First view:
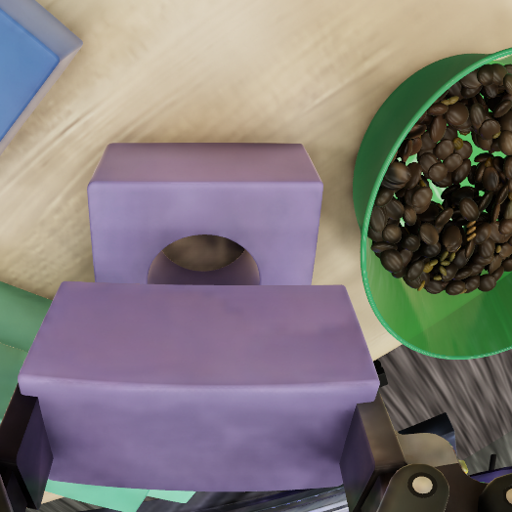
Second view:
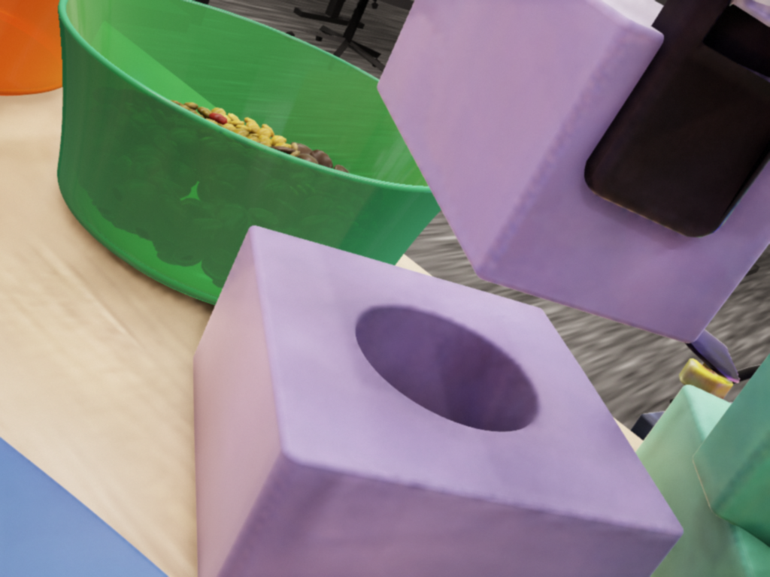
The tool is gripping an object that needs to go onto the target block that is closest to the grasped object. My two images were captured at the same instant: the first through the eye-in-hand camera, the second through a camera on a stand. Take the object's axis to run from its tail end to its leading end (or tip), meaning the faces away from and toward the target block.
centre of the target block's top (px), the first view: (203, 284)
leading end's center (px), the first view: (201, 339)
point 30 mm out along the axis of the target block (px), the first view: (204, 340)
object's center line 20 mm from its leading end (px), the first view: (199, 390)
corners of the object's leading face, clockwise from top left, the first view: (59, 278), (345, 282), (324, 385), (75, 381)
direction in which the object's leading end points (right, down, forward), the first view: [0.07, -0.38, 0.92]
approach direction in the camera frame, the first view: [0.06, -0.38, 0.92]
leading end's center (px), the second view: (510, 198)
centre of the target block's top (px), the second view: (447, 362)
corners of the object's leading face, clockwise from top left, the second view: (373, 87), (531, 147), (699, 349), (475, 282)
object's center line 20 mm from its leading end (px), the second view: (566, 96)
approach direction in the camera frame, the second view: [-0.40, 0.82, 0.41]
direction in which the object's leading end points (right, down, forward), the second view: [-0.41, 0.81, 0.42]
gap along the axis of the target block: 36 mm
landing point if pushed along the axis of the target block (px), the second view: (424, 358)
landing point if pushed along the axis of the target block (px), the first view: (201, 271)
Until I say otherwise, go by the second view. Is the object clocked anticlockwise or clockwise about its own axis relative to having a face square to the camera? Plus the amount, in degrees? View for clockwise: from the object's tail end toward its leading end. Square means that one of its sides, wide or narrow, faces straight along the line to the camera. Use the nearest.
anticlockwise, 28.5 deg
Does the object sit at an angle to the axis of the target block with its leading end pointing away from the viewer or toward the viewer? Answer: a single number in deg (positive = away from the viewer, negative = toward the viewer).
0.7
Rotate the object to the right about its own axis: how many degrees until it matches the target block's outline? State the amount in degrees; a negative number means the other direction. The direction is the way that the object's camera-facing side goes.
-0.3
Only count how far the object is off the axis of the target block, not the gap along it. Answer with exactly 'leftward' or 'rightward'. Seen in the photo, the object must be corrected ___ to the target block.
rightward
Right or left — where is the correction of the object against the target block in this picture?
Right
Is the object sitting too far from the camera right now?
No
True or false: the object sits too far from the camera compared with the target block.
False
